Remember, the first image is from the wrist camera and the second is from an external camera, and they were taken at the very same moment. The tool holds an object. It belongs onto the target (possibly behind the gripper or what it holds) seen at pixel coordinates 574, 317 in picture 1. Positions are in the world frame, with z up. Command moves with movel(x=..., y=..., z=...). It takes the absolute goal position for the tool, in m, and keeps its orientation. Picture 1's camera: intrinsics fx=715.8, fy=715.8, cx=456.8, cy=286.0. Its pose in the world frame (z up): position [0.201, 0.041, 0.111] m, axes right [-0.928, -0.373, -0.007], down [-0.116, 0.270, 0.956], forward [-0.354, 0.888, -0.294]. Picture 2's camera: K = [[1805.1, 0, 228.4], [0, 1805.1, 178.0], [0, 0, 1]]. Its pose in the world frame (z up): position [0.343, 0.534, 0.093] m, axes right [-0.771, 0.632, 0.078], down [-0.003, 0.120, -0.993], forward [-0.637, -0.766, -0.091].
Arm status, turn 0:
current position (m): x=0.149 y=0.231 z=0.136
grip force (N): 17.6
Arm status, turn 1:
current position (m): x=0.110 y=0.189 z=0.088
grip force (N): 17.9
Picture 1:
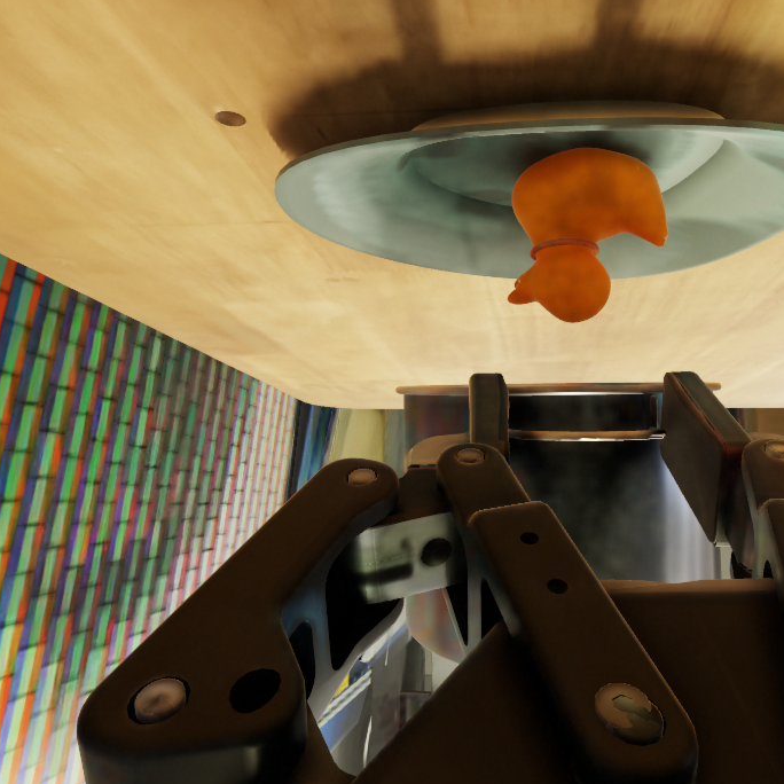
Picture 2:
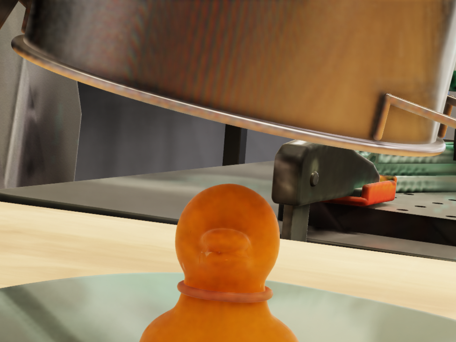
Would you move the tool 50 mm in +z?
movel(x=0.110, y=0.189, z=0.138)
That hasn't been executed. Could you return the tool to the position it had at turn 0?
movel(x=0.149, y=0.231, z=0.136)
